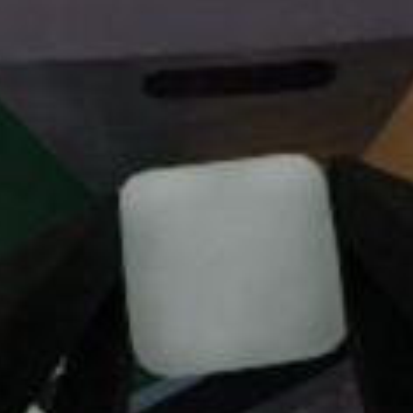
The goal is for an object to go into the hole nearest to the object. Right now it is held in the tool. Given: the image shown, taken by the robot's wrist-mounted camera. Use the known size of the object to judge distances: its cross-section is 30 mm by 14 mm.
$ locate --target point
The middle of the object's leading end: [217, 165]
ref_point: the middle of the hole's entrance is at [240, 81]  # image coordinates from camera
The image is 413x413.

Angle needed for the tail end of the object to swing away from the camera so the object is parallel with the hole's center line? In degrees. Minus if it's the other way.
-3
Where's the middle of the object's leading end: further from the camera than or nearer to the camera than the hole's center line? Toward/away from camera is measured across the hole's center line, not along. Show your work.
Leading end at [217, 165], hole at [240, 81]
Gap along the axis ≈ 13.7 mm
Pushed straight in, it lands at [212, 77]
Its miss has a component of 5.9 px nearer to the camera
Scale that way ≈ 2.03 px/mm
Offset = 5.9 / 2.03 = 2.9 mm
=> nearer
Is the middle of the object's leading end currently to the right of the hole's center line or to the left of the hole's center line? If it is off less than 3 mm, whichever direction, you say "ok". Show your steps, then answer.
Leading end at [217, 165], hole at [240, 81]
Gap along the axis ≈ 13.7 mm
Pushed straight in, it lands at [212, 77]
Its miss has a component of 27.6 px to the left
Scale that way ≈ 6.52 px/mm
Offset = 27.6 / 6.52 = 4.2 mm
=> left
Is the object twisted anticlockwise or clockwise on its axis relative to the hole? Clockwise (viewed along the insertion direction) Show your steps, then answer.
Across its leading end, its midline runs from [126, 174] to [307, 153]
Matched to the hole, that would run from [127, 175] to [307, 151]
So it's rolled about 4° clockwise
=> clockwise
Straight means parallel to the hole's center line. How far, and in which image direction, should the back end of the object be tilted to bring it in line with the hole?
4° to the left
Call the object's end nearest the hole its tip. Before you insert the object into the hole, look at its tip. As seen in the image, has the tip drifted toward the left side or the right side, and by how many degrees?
The left side, 4 degrees
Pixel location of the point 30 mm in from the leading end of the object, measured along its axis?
[245, 366]
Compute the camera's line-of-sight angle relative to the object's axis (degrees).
81 degrees
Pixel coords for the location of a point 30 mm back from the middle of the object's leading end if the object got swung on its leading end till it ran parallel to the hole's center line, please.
[229, 368]
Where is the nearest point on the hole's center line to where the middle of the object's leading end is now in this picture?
[246, 167]
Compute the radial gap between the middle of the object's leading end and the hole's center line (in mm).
5.1 mm
